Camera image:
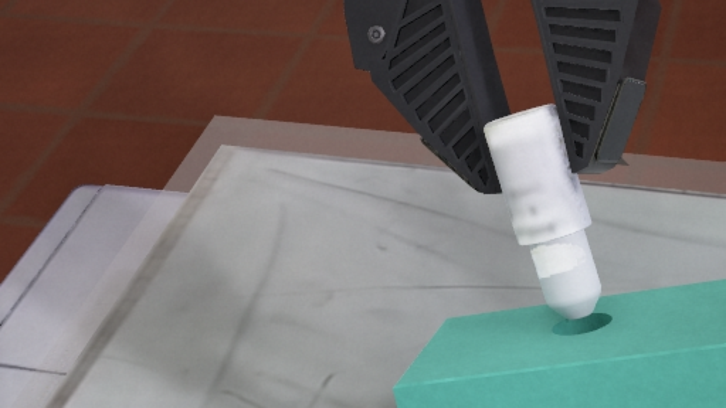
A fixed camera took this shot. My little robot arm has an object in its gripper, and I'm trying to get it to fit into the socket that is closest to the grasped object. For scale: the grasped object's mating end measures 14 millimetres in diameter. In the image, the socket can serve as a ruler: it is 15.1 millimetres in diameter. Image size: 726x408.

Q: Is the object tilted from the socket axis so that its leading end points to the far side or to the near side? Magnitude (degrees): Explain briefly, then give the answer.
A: Leading end at (580, 316)
50 mm back along its center line: (521, 121)
If it were straight, that would be at (535, 120)
The difference has a component of 4.1 px to the far side
At about 0.71 px/mm, that's 4.1 / 0.71 = 5.8 mm
Its rear end leans asin(5.8 / 50) = 7° that way, so its leading end points to the near side
Final answer: 7 deg to the near side
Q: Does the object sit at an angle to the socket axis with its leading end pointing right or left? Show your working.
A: Leading end at (580, 316)
50 mm back along its center line: (521, 121)
If it were straight, that would be at (535, 120)
The difference has a component of 14.1 px left
At about 4.18 px/mm, that's 14.1 / 4.18 = 3.4 mm
Its rear end leans asin(3.4 / 50) = 4° that way, so its leading end points right
Final answer: Right
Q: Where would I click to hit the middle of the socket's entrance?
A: (581, 324)
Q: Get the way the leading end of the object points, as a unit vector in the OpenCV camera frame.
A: [0.30, 0.95, 0.08]
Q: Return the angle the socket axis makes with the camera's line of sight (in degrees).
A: 72
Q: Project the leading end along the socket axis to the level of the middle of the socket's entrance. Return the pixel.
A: (582, 323)
